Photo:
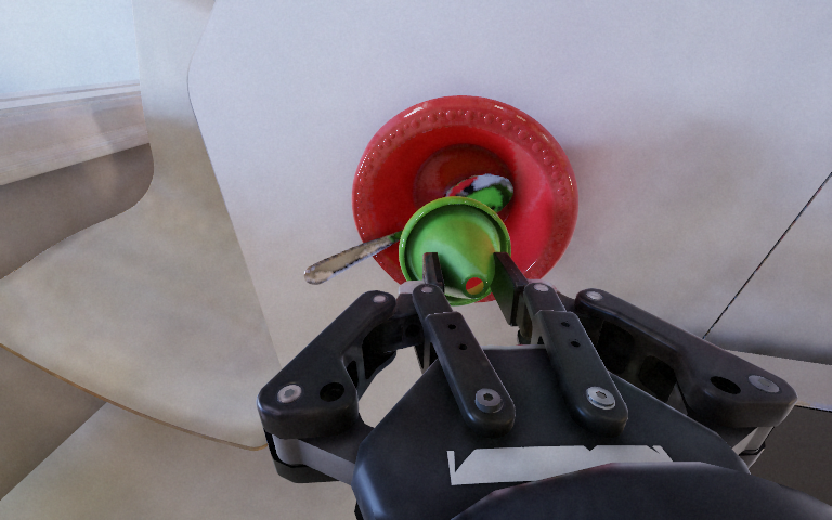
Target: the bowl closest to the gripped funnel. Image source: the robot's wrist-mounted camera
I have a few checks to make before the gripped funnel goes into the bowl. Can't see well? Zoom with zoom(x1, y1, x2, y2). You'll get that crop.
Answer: zoom(230, 20, 680, 470)
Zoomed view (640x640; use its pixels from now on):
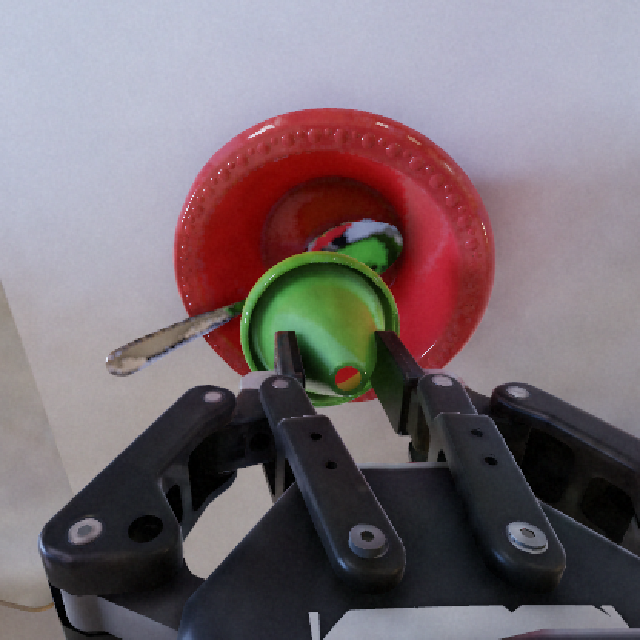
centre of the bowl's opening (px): (320, 289)
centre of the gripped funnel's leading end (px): (317, 329)
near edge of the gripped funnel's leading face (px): (330, 251)
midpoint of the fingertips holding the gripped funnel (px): (331, 356)
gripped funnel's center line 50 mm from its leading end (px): (338, 362)
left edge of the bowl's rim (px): (185, 260)
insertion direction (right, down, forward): [0.21, -0.55, 0.80]
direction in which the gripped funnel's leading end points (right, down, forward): [-0.03, -0.26, 0.97]
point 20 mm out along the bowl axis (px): (315, 311)
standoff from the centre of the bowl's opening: 18 mm
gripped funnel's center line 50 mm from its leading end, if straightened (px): (301, 401)

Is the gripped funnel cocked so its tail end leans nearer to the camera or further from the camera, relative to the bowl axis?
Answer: nearer

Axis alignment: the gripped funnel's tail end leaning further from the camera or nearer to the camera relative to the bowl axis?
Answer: nearer

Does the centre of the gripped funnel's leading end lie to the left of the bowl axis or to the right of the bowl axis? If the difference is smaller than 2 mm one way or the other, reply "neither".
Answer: right

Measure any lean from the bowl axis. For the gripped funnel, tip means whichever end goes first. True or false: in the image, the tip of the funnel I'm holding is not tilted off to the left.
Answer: False

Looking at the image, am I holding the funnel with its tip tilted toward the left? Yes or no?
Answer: Yes

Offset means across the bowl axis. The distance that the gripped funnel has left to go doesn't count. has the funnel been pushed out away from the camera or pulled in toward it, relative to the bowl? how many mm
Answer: pushed out away from the camera, 10 mm

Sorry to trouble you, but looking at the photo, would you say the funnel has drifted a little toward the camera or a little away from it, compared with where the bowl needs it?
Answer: away
